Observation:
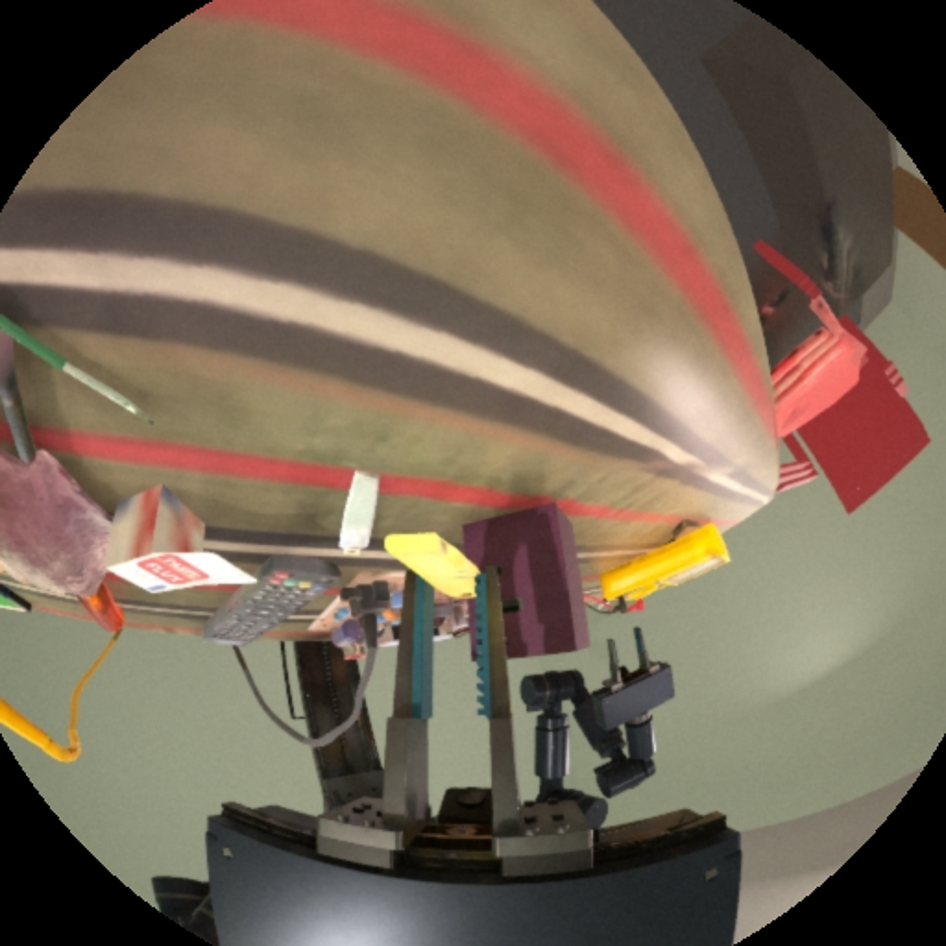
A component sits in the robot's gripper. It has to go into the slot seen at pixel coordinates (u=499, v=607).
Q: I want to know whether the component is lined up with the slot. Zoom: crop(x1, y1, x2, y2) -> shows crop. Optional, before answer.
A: crop(330, 490, 560, 720)
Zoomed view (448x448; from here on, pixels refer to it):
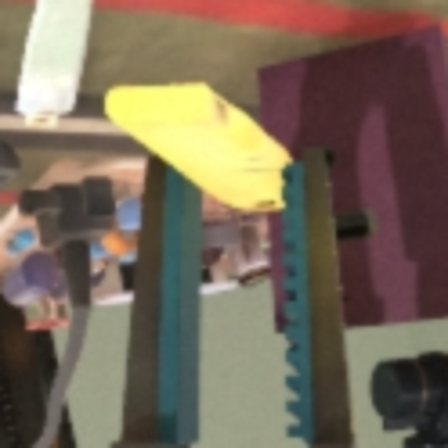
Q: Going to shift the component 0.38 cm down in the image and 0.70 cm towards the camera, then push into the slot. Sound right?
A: Not yet. Tilt the component's back end 5 degrees down in the image and 17 degrees away from the camera, pivoting on its leading end. Then make that move, and guide it straight in.
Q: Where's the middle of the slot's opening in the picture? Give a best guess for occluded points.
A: (330, 228)
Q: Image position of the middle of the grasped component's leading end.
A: (274, 201)
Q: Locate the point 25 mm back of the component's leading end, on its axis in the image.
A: (255, 184)
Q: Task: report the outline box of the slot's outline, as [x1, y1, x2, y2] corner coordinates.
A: [292, 211, 370, 244]
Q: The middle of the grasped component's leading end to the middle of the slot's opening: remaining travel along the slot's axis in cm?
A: 1.99 cm
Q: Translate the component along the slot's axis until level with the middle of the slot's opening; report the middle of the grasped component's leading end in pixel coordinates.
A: (309, 209)
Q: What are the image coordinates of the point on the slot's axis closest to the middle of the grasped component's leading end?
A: (297, 222)
